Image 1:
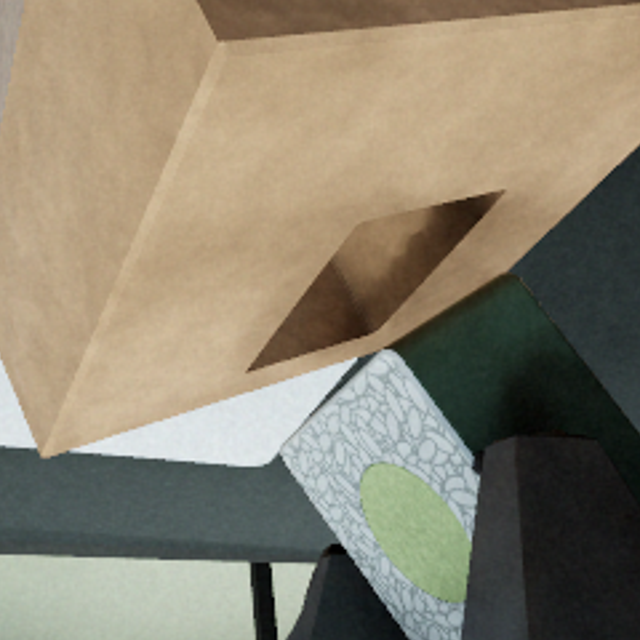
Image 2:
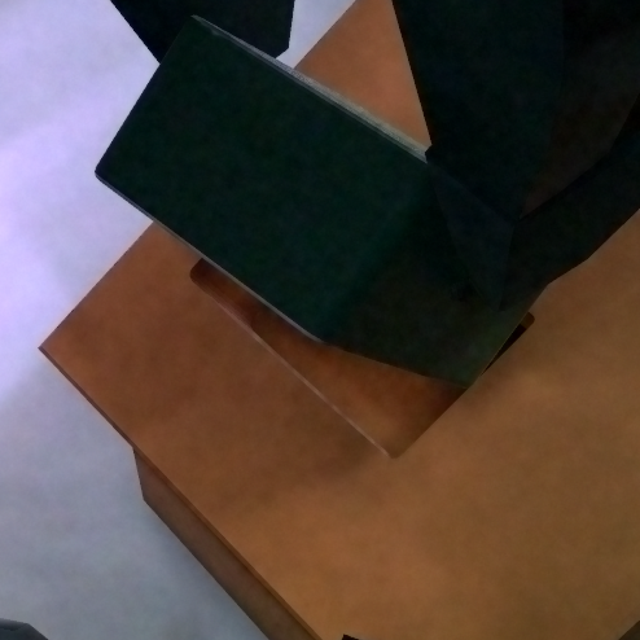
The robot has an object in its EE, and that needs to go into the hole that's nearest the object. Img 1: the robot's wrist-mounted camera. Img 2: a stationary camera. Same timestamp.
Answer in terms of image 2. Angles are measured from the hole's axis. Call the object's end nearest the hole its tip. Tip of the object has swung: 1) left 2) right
2
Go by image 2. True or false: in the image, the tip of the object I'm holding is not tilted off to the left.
True
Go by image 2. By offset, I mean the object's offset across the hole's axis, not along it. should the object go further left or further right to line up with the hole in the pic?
further left
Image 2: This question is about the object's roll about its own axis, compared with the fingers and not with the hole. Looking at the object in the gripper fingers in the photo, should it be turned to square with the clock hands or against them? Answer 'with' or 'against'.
with
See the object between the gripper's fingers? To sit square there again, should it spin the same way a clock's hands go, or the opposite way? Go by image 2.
It should spin the same way as a clock's hands, by 4°.
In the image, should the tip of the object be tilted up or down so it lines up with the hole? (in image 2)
down
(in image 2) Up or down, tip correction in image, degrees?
Down 5°
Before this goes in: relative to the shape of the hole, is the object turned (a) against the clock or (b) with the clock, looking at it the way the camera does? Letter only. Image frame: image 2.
a
